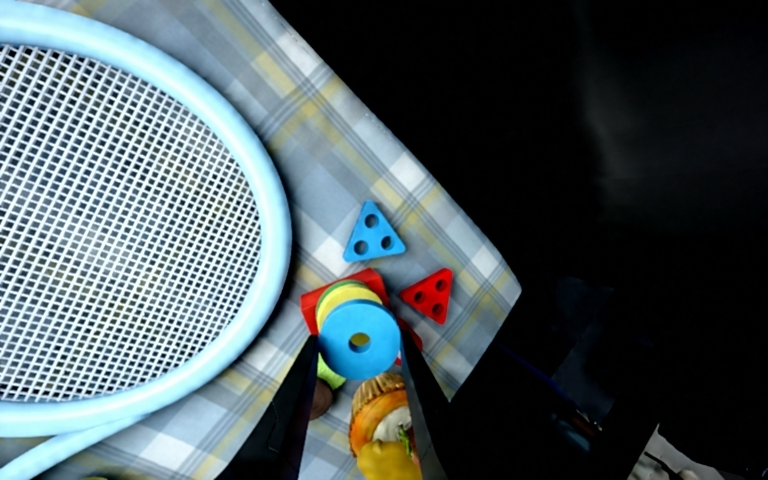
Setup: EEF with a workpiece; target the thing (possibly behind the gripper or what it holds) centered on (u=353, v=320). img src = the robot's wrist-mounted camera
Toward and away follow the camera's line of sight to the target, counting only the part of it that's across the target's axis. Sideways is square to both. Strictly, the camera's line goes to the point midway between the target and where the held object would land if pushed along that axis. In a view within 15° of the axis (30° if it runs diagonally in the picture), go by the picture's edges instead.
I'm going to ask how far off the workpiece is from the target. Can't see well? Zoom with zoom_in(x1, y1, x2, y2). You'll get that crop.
zoom_in(240, 230, 400, 390)
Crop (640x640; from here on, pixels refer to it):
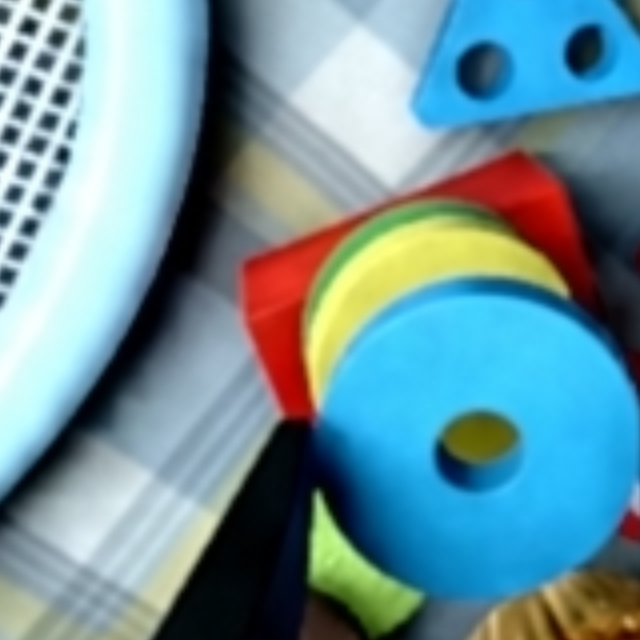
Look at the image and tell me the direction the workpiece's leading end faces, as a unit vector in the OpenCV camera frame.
[-0.07, -0.16, 0.98]
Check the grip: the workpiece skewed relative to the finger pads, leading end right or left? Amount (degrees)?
0 degrees
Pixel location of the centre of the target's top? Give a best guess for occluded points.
x=452, y=361
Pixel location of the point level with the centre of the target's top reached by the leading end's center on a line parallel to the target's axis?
x=447, y=351
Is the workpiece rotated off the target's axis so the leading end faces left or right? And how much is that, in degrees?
13 degrees right
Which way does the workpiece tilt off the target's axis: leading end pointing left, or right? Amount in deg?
13 degrees right
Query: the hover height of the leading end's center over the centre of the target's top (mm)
24
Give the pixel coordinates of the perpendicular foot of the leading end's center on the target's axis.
x=485, y=433
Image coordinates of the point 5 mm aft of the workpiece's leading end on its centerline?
x=480, y=441
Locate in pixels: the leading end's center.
x=481, y=422
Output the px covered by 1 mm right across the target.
6.4
